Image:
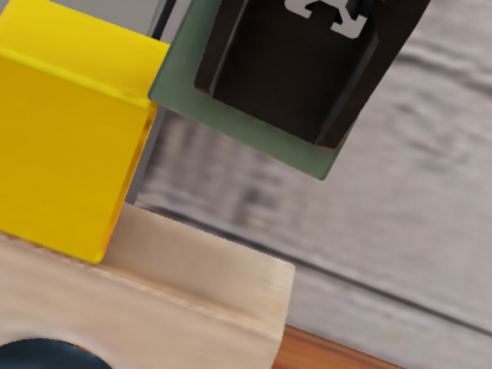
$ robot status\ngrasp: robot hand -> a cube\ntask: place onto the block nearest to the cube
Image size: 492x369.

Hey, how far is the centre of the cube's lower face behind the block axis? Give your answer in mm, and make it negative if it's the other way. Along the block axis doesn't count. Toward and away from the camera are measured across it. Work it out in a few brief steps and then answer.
Bottom at (253, 95), block at (200, 265)
Gap along the axis ≈ 31.4 mm
Pushed straight on, it lands at (187, 267)
Its miss has a component of 6.4 px toward the viewer
Scale that way ≈ 2.53 px/mm
Offset = 6.4 / 2.53 = 2.5 mm
Answer: -2.5
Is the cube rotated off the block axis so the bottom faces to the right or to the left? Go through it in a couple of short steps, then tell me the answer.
Bottom at (253, 95)
10 mm back along its center line: (278, 46)
If it were straight, that would be at (275, 39)
The difference has a component of 4.8 px to the right
At about 6.46 px/mm, that's 4.8 / 6.46 = 0.7 mm
Its tail end leans asin(0.7 / 10) = 4° that way, so its bottom points to the left
Answer: left
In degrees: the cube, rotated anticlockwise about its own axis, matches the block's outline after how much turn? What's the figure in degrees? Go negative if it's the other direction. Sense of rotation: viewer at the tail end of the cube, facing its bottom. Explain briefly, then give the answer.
Across its bottom, its midline runs from (167, 54) to (340, 136)
Matched to the block, that would run from (166, 56) to (340, 134)
So it's rolled about 2° clockwise
Answer: 2
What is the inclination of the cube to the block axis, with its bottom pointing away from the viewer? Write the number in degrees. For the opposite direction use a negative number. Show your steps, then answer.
If it were straight, the cube would be seen about 71° from end-on
It's seen about 58° from end-on
Its tail end leans 71 - 58 = 13° toward the viewer, so its bottom points away from the viewer
Answer: 13
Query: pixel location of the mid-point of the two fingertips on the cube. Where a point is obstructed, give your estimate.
(285, 62)
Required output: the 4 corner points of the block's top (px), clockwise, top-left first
(123, 198), (298, 264), (284, 338), (95, 267)
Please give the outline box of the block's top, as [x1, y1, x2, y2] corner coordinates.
[95, 198, 298, 338]
